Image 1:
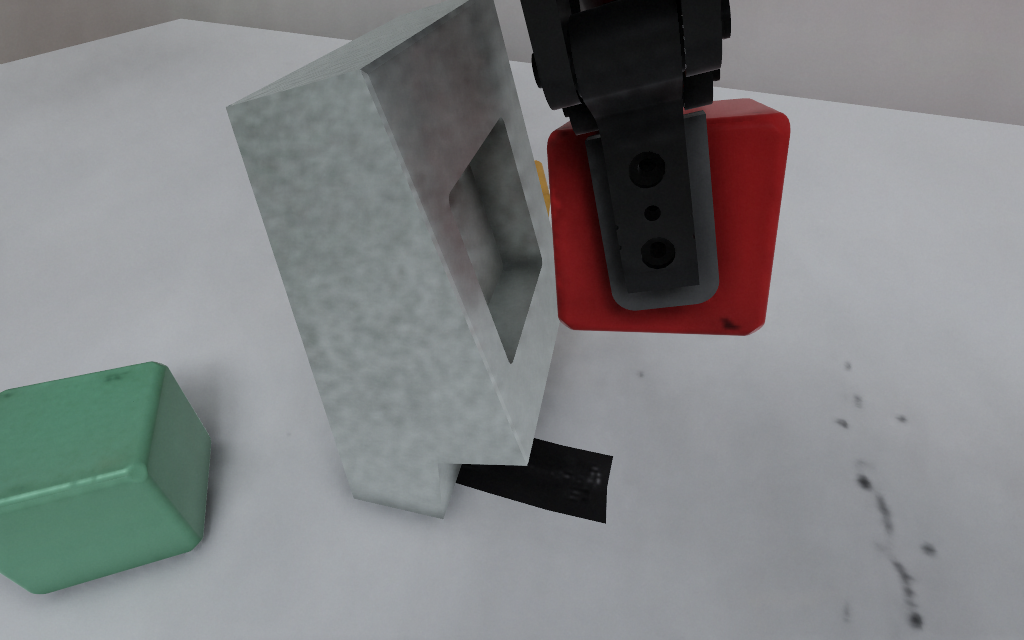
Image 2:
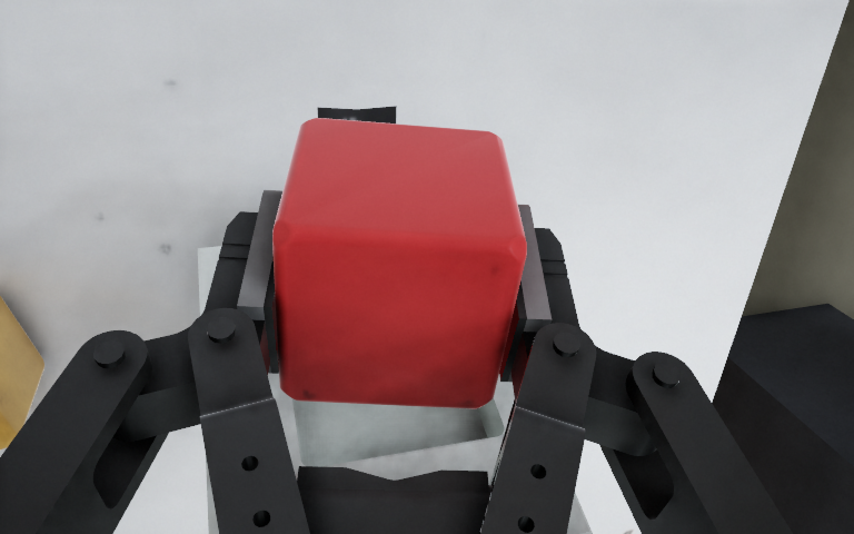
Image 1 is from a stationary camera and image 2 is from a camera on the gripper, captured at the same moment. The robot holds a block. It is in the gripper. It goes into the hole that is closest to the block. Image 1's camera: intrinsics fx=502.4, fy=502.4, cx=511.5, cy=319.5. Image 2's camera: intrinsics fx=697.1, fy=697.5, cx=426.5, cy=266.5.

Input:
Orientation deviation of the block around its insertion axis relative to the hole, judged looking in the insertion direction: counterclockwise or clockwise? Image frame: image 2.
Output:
clockwise

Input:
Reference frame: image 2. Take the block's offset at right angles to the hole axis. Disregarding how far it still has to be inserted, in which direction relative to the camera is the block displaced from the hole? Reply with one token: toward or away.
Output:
toward

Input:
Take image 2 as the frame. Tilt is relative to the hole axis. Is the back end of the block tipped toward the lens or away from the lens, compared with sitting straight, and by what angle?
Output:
Away from the lens, 6.5°
